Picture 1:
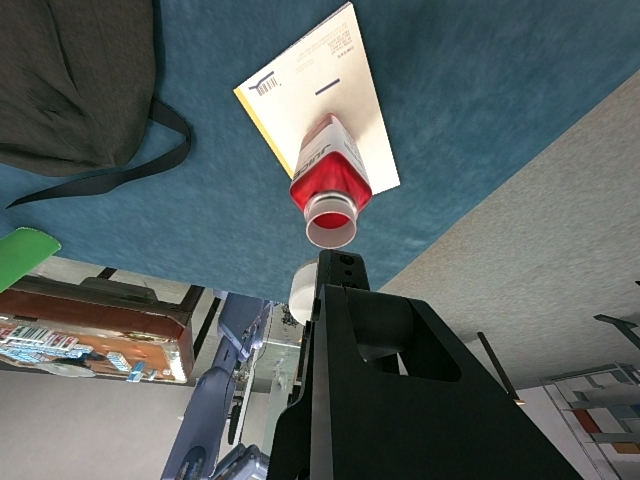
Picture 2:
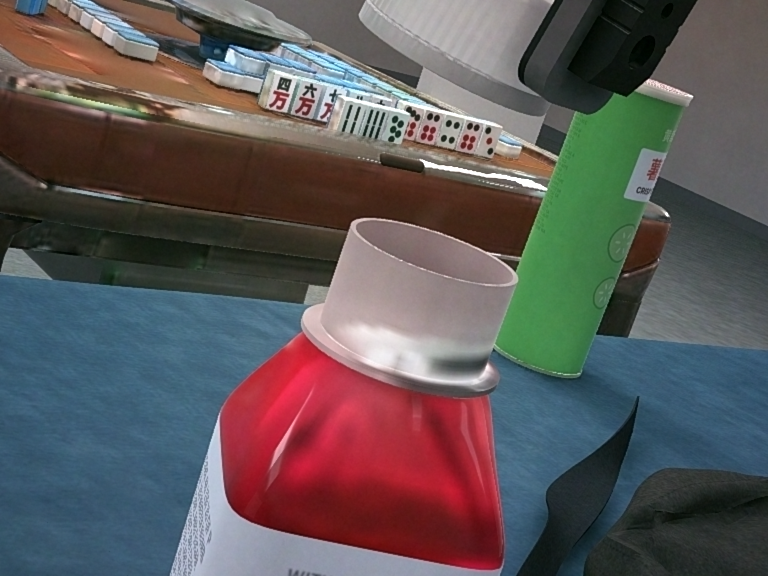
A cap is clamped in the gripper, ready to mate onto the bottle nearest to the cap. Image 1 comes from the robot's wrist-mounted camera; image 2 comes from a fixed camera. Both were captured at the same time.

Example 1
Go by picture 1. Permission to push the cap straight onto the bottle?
No. Swing the cap's rear end 10 degrees away from the viewer, pivoting on its leading end. Shift the cap 2.7 mm to the right and 10.5 mm toward the viewer. Then push it straight on.
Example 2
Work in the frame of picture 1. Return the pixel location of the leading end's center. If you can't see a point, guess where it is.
(327, 282)
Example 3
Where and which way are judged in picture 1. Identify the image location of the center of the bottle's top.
(331, 231)
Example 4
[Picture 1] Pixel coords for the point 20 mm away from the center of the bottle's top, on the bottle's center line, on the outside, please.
(331, 253)
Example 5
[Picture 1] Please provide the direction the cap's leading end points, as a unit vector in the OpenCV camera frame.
[0.04, -0.56, 0.83]
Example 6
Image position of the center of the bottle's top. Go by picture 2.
(435, 250)
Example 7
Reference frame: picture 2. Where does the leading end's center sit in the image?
(452, 64)
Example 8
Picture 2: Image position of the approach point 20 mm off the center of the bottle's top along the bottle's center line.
(468, 152)
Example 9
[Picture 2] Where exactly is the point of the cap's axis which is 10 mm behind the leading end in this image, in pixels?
(477, 17)
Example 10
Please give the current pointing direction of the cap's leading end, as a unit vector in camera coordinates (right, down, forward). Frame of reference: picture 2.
[-0.46, 0.83, 0.31]
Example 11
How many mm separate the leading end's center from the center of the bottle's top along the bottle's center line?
34.0 mm
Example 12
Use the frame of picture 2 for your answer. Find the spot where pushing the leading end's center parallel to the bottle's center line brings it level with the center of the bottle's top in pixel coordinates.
(396, 229)
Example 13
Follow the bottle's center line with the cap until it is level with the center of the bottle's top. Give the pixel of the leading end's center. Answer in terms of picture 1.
(327, 242)
